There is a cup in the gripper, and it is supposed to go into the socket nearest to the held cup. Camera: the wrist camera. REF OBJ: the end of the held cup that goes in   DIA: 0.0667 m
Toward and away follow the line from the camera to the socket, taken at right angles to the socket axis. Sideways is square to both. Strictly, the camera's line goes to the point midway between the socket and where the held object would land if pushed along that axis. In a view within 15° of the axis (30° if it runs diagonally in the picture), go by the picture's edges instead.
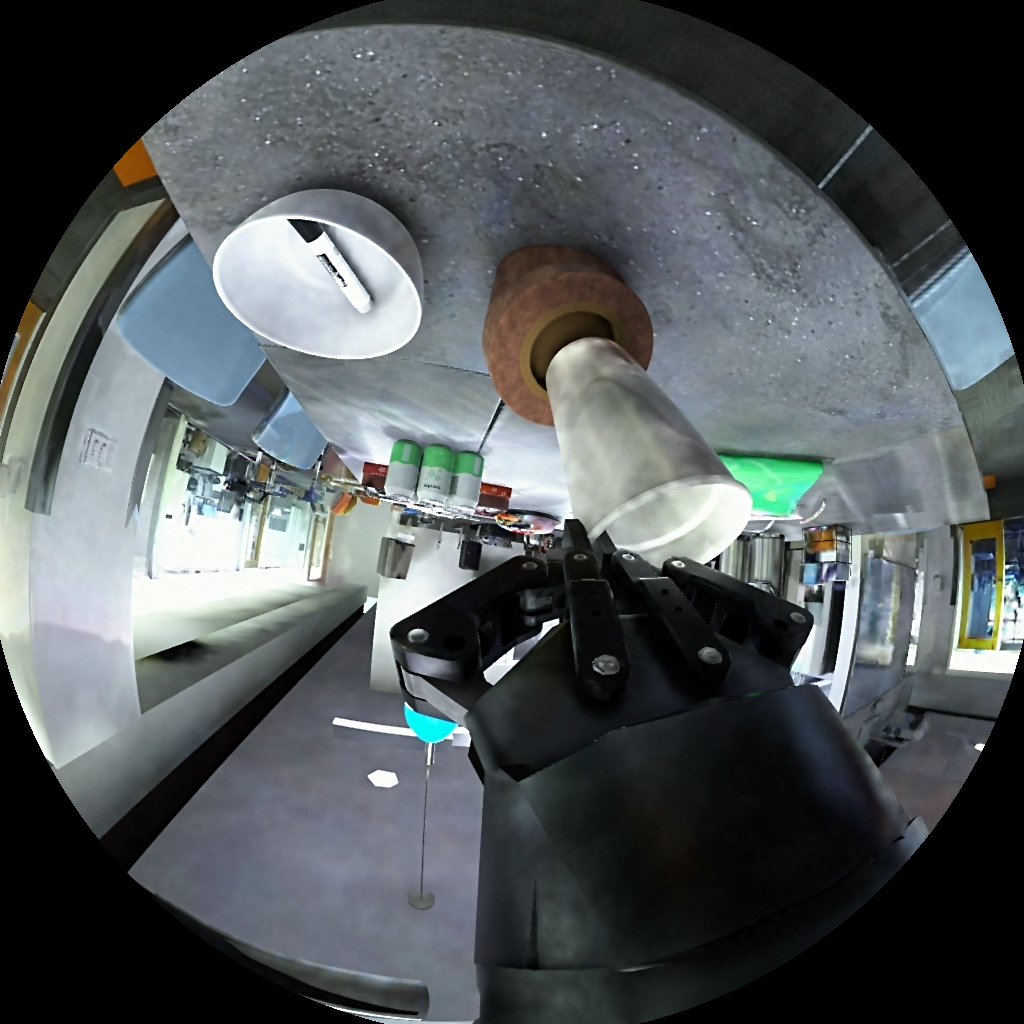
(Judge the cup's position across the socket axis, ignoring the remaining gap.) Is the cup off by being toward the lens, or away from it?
Away from the lens, 17 mm.

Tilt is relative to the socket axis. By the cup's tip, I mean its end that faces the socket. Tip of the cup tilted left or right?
Right

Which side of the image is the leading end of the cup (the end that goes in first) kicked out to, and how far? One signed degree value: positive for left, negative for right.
-6°

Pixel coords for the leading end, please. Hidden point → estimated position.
(588, 375)

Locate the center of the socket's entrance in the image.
(577, 356)

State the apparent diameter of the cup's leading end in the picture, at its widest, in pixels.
86

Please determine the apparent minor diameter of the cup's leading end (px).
71

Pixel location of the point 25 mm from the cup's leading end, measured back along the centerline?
(599, 393)

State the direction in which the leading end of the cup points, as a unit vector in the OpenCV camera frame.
[-0.13, -0.79, 0.61]

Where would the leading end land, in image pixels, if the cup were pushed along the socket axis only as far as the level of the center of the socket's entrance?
(587, 373)

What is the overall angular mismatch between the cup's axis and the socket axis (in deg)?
6
